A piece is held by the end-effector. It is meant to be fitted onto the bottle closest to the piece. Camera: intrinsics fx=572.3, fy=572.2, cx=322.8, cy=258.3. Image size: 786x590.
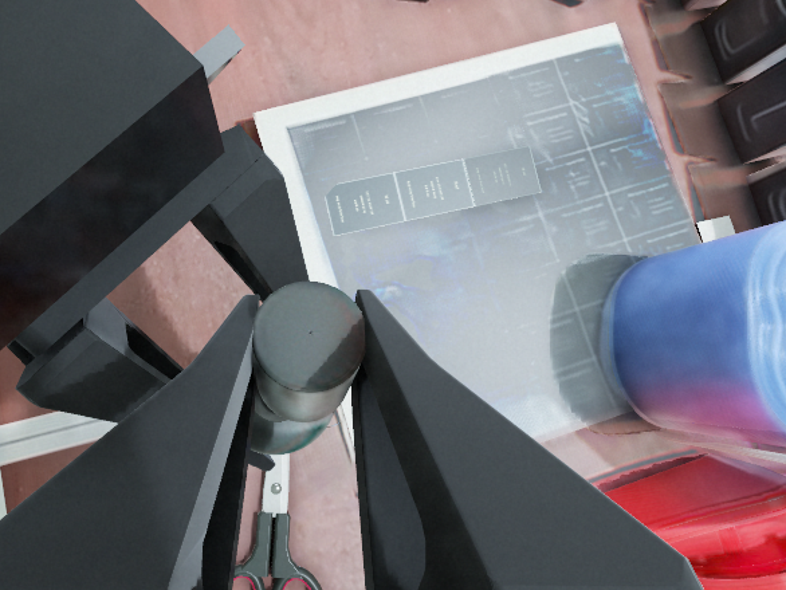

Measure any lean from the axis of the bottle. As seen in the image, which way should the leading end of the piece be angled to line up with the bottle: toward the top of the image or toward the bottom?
top

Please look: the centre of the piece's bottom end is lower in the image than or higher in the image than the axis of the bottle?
Higher

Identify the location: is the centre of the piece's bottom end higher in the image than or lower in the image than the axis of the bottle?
Higher

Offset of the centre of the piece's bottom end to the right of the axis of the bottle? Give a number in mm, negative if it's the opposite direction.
5.2
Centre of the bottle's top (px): x=279, y=394
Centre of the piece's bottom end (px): x=303, y=375
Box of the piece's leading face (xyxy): [256, 330, 349, 422]
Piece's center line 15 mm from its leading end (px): x=306, y=355

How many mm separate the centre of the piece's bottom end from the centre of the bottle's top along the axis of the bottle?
Hard to tell from nearly end-on: about 1 to 15 mm. A look from the side would help.
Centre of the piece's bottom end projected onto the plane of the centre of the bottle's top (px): x=302, y=374
